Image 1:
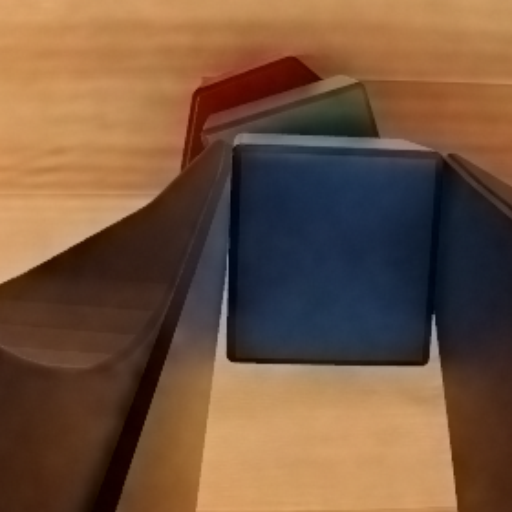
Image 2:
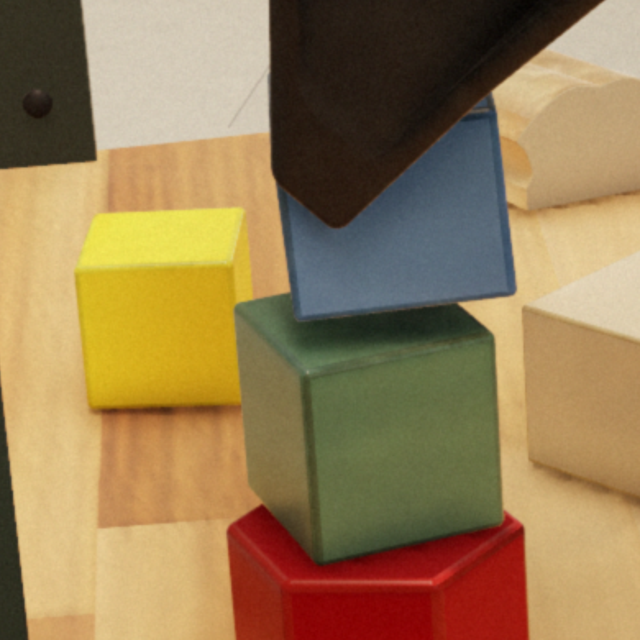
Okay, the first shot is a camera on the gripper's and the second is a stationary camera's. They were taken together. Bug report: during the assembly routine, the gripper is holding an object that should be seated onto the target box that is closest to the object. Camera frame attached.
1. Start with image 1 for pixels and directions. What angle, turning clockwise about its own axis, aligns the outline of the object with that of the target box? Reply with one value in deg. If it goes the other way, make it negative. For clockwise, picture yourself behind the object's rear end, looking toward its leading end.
-19
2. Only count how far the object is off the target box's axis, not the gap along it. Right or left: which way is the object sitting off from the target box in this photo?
right
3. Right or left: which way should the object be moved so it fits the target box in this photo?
left
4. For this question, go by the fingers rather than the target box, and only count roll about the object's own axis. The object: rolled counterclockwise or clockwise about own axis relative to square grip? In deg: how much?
1° counterclockwise
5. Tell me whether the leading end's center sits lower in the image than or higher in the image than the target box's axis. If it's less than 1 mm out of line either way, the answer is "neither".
lower
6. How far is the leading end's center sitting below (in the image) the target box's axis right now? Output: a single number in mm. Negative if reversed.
6
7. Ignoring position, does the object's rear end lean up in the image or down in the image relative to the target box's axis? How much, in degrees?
3° up
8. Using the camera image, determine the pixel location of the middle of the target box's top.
(306, 186)
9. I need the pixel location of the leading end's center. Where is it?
(318, 227)
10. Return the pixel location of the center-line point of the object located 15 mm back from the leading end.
(326, 244)
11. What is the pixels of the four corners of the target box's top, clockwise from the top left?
(197, 131), (364, 79), (410, 239), (249, 289)
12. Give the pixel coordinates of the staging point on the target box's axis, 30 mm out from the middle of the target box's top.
(321, 223)
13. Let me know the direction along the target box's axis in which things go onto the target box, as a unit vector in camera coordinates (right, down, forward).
[-0.03, -0.21, 0.98]
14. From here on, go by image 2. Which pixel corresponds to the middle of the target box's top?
(361, 316)
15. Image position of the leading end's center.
(400, 272)
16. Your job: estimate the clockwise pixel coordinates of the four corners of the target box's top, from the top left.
(229, 301), (416, 262), (498, 332), (301, 374)
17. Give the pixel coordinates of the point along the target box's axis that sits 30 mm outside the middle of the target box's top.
(347, 114)
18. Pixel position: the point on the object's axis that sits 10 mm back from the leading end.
(393, 206)
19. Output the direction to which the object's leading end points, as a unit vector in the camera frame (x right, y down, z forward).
[0.15, 0.91, 0.38]
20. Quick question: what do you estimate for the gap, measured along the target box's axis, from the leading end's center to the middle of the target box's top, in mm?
5
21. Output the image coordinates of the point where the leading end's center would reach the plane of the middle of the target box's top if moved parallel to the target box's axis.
(403, 308)
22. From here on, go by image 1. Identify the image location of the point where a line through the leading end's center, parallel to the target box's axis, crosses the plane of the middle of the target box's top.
(315, 221)
